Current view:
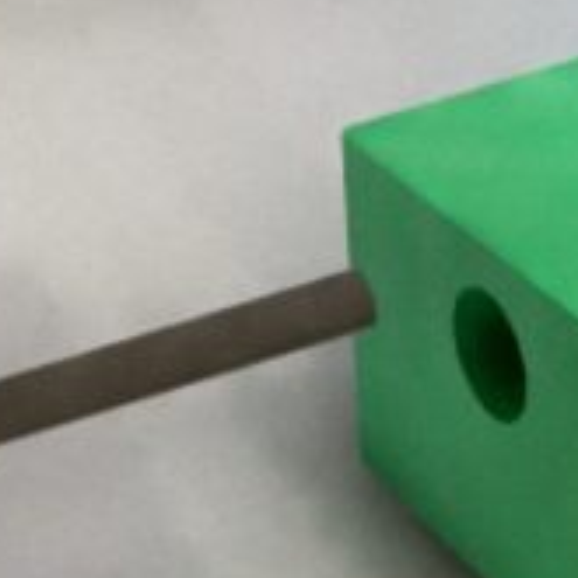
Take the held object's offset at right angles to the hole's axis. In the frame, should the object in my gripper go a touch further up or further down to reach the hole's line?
down

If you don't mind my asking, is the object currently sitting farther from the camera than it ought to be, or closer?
closer

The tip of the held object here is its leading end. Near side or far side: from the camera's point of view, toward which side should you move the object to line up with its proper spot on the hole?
Far side

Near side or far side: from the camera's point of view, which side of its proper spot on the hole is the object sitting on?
Near side

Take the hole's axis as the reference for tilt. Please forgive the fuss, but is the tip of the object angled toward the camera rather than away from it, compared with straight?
Yes

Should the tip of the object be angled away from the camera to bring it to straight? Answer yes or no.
yes

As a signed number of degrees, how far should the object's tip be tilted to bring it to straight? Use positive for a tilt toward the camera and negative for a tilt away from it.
-6°
